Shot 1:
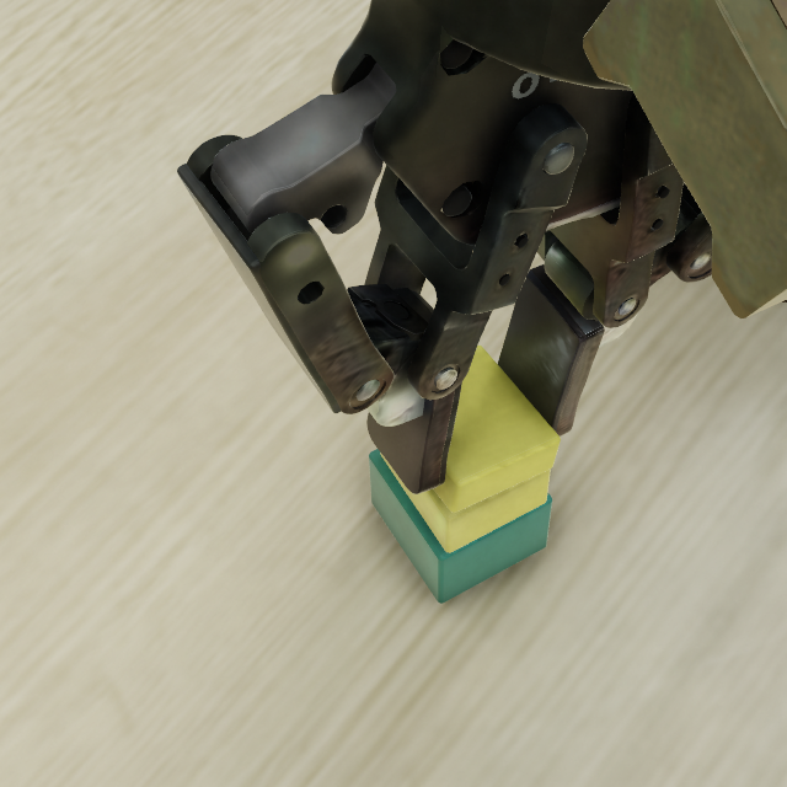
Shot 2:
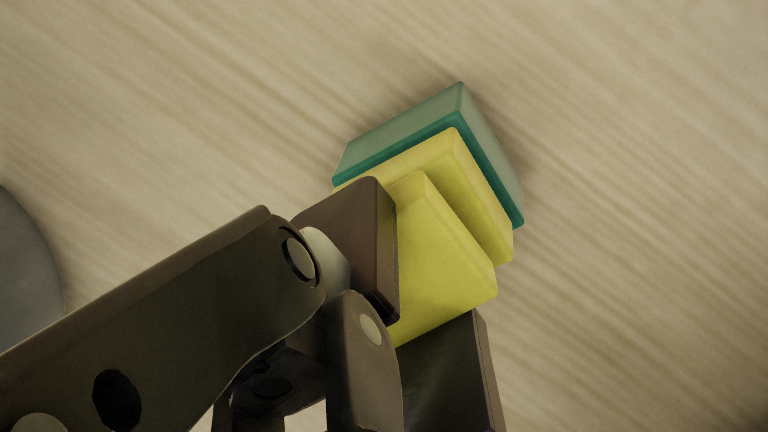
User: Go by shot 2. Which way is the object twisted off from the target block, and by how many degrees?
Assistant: Counterclockwise, 2°
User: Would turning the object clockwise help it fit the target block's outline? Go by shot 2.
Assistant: Yes.
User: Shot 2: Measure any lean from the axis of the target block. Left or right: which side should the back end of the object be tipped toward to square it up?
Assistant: Left
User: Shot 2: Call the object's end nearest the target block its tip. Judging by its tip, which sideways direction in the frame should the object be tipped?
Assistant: Right
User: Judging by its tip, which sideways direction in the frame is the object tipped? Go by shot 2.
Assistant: Left
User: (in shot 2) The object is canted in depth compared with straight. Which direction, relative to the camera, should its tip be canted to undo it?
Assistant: Away from the camera
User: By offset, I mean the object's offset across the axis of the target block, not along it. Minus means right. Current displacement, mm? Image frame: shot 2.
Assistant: 4.5 mm
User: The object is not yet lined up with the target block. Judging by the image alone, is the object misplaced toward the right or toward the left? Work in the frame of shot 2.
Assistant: Toward the left
